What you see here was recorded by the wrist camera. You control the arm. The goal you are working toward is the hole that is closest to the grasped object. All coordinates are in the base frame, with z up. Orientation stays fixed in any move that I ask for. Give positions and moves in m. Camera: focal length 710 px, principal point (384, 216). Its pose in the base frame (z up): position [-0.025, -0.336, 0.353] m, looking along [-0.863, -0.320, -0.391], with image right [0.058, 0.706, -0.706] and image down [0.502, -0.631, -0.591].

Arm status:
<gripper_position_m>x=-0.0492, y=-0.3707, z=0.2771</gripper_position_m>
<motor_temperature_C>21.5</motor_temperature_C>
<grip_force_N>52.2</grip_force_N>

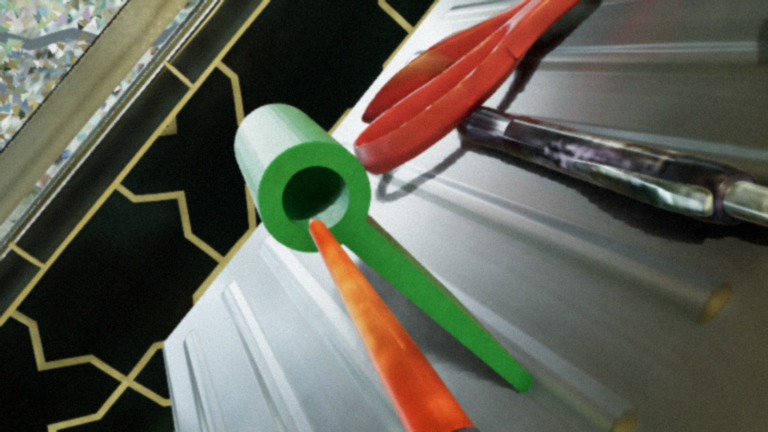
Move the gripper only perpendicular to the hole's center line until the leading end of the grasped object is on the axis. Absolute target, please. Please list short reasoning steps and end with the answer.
Now at x=-0.0492, y=-0.3707, z=0.2771
Move by x=-0.0009, y=0.0028, z=0.0009
x: -0.0492 - 0.0009 = -0.0501
y: -0.3707 + 0.0028 = -0.3679
z: 0.2771 + 0.0009 = 0.2780
Final answer: x=-0.0501, y=-0.3679, z=0.2780

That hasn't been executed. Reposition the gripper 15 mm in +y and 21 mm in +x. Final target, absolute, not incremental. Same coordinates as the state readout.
x=-0.0282, y=-0.3557, z=0.2771
